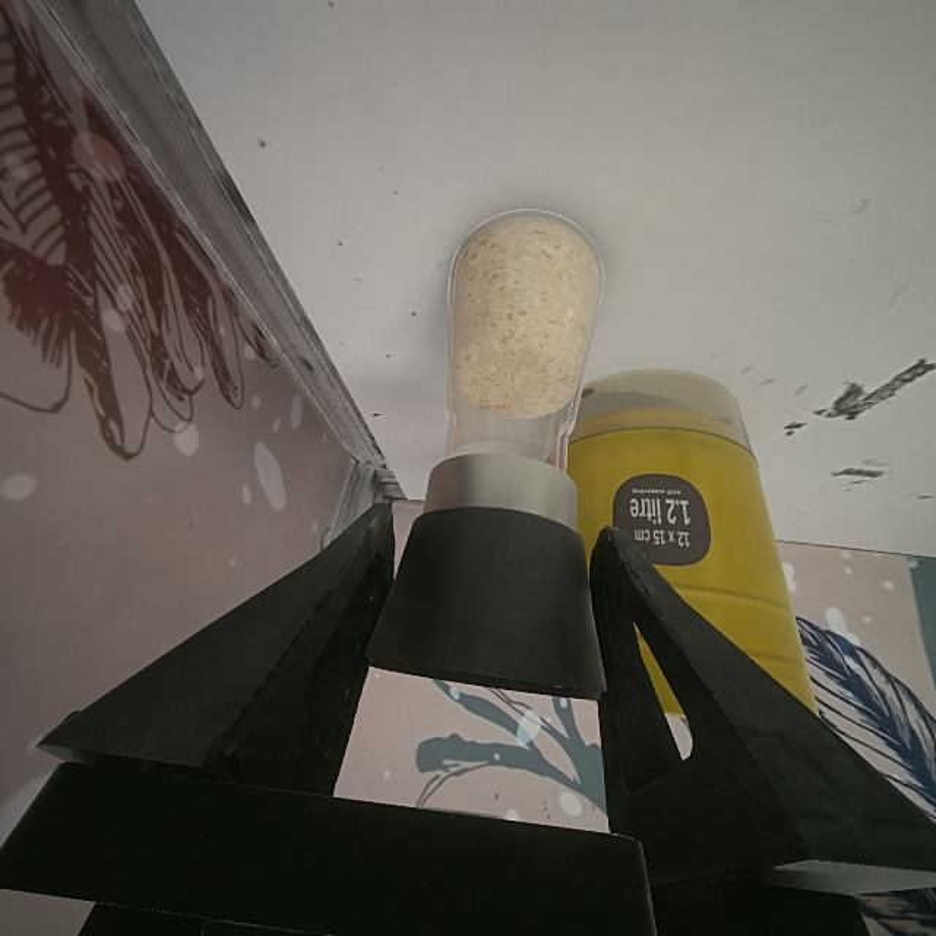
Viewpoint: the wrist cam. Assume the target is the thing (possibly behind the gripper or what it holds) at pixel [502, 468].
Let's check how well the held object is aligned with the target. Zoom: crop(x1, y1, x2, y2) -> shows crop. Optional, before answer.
crop(270, 320, 690, 740)
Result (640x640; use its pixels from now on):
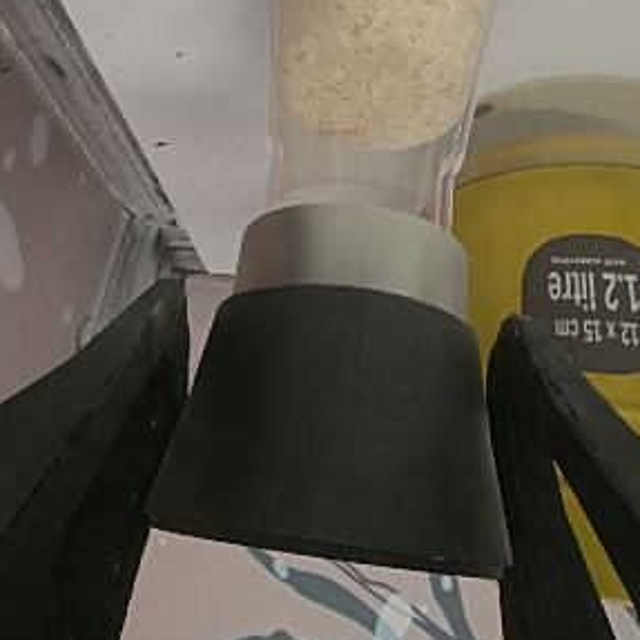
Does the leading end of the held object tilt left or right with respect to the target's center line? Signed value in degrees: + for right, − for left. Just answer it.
-1
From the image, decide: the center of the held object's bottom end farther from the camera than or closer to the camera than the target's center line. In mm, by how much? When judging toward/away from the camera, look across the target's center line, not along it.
Farther, 1.8 mm
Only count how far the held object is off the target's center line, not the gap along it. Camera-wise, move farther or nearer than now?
Nearer
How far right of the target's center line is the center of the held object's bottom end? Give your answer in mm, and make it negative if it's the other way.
0.4
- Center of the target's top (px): (353, 225)
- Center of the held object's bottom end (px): (352, 254)
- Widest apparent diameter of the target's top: 192 px
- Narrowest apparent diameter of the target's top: 84 px
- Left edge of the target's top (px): (260, 214)
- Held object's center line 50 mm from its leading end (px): (325, 513)
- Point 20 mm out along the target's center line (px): (342, 316)
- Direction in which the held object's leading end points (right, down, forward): [0.13, -0.90, 0.42]
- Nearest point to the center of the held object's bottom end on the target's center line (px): (350, 250)
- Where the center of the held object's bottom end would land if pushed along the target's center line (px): (355, 229)
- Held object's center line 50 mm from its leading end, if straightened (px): (321, 513)
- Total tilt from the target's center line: 1°
